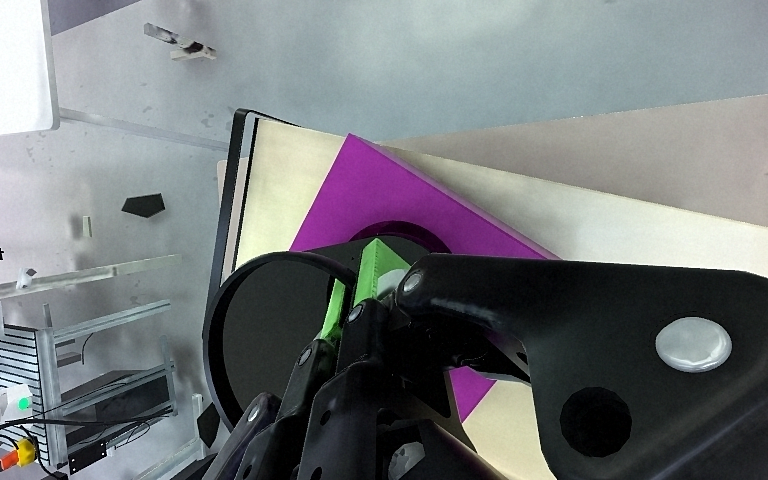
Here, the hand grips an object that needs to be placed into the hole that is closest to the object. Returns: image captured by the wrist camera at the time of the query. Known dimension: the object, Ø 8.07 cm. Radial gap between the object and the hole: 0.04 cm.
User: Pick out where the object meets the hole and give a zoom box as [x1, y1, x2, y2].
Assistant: [290, 100, 570, 380]
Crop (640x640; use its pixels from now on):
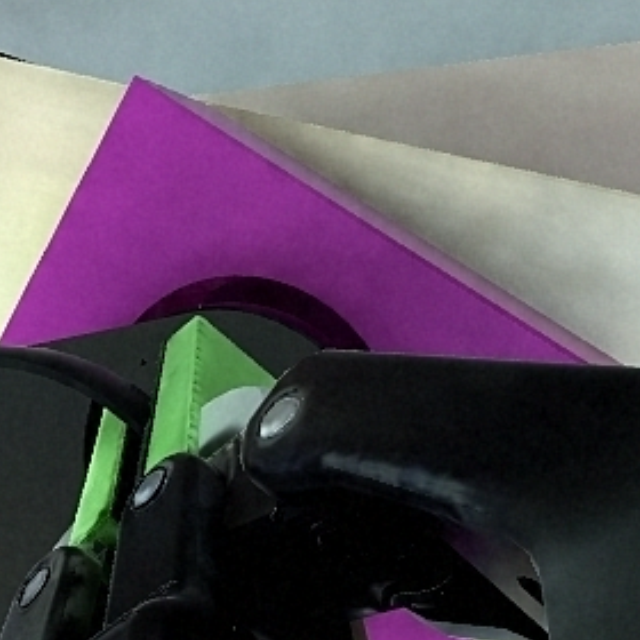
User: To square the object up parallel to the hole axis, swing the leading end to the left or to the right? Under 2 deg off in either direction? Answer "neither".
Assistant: neither
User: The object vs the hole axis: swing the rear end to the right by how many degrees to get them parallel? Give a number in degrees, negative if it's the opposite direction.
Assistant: 0
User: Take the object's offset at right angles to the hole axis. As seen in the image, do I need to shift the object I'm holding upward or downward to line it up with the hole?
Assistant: upward
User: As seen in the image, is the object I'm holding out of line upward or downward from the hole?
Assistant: downward
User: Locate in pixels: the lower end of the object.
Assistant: (236, 460)
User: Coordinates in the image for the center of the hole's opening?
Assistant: (238, 435)
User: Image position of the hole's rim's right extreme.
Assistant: (400, 450)
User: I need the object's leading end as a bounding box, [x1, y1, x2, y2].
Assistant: [98, 303, 395, 615]
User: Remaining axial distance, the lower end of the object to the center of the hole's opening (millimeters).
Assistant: 1.1 mm
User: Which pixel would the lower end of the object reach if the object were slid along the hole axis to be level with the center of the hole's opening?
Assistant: (238, 459)
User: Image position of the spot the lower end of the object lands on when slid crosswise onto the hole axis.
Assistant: (237, 436)
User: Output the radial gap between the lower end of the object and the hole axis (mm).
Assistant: 6.2
